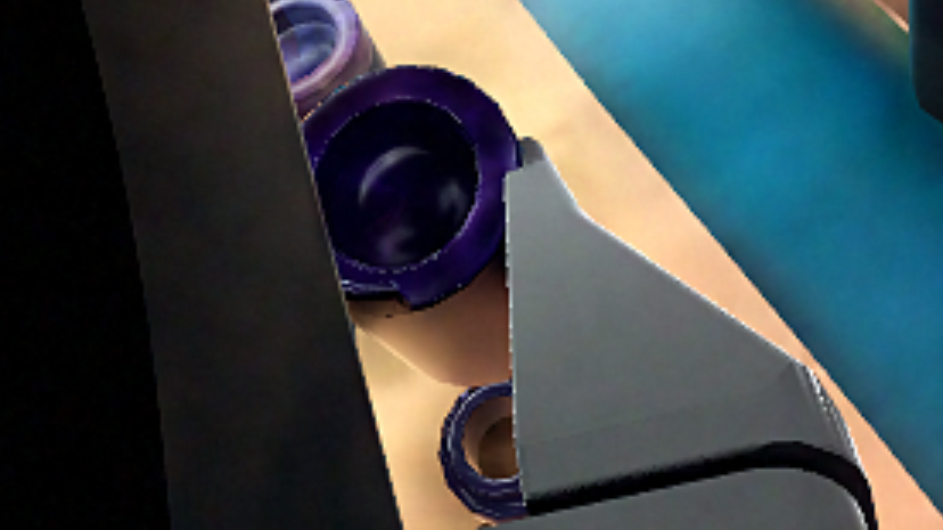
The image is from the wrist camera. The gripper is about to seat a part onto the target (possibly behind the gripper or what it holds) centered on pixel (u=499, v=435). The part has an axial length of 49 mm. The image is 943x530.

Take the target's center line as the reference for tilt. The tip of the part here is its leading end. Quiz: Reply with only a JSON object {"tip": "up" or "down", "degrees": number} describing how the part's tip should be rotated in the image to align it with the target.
{"tip": "down", "degrees": 10}
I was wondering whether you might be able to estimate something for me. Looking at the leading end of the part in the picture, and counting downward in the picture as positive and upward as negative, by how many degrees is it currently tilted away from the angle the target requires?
-10°
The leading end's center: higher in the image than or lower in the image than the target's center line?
higher
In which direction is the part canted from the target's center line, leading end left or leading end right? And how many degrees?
3° left
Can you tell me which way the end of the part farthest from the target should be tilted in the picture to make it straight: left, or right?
Left
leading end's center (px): (474,278)
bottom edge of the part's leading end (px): (480,388)
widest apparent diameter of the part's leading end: 210 px
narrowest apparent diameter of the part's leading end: 196 px
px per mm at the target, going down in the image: 5.8
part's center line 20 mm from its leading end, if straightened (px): (434,214)
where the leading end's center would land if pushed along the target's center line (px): (553,402)
